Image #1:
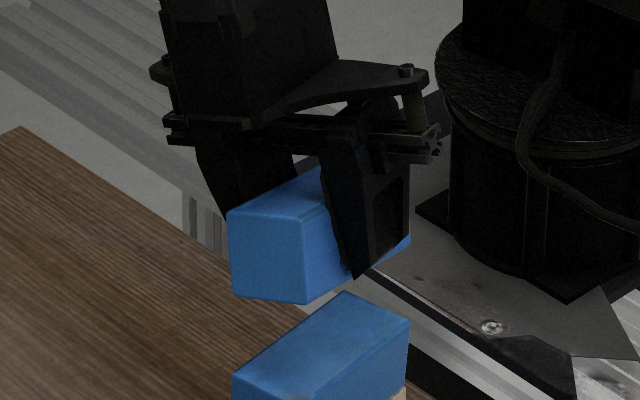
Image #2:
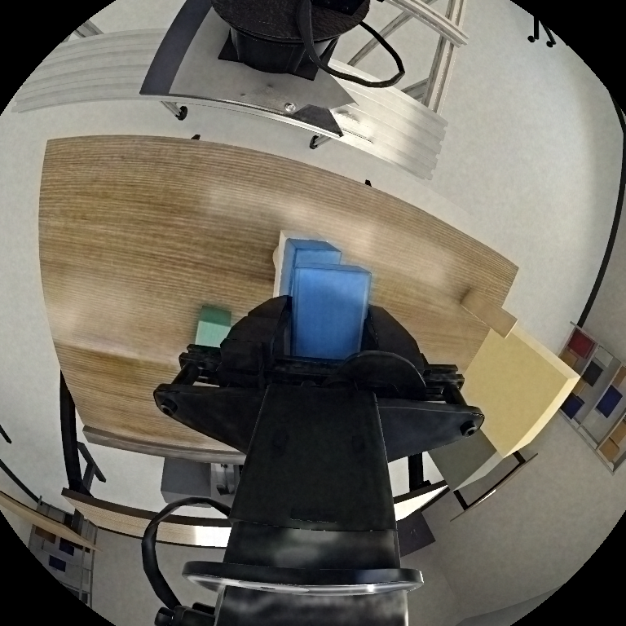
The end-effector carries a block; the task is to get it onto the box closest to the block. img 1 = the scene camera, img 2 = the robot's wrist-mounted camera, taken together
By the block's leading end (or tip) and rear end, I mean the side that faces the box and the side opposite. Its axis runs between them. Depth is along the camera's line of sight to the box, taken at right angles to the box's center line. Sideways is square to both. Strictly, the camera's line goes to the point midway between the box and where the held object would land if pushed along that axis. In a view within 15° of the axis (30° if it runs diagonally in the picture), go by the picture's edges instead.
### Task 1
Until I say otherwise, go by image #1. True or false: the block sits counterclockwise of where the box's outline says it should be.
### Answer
True.
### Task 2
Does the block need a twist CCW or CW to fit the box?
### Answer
It needs a 5° twist CW.
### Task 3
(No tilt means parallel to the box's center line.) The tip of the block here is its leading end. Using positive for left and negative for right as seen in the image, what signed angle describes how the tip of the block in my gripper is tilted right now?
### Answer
-7°
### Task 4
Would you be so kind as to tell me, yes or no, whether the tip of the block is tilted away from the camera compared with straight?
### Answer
No
